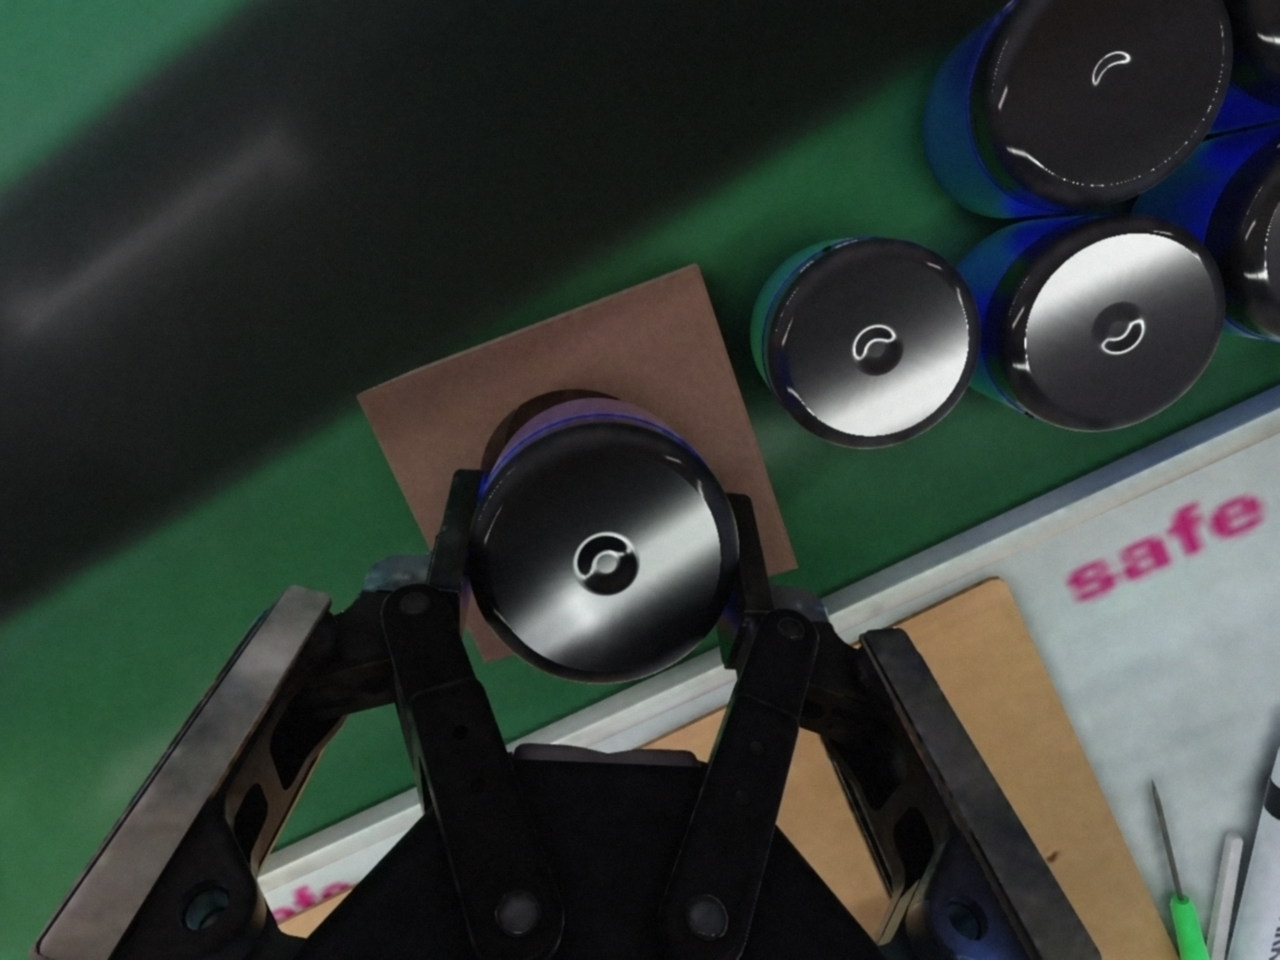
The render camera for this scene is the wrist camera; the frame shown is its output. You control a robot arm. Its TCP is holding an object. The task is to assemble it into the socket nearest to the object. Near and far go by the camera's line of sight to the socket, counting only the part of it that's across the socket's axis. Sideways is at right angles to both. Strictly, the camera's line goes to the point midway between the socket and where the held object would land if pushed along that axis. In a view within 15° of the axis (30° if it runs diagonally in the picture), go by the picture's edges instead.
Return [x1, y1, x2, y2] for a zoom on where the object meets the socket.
[380, 260, 870, 750]
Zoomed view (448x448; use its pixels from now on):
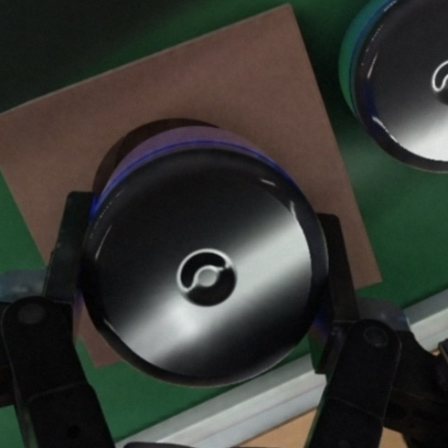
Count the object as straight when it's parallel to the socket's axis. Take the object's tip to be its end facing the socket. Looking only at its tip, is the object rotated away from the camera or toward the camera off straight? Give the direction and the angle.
Away from the camera, 8.3°
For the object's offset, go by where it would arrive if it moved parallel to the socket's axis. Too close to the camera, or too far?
Too close.
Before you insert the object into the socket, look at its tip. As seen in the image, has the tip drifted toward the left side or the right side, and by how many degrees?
The left side, 6.3 degrees
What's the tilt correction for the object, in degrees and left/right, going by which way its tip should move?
6.3° right
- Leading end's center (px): [197, 222]
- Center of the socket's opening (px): [181, 208]
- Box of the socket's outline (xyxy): [91, 118, 272, 291]
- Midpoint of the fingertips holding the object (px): [203, 216]
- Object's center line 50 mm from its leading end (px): [206, 273]
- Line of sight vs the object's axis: 13.9 degrees
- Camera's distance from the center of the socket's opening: 21.9 cm
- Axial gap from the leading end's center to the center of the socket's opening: 15 mm
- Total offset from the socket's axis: 7 mm
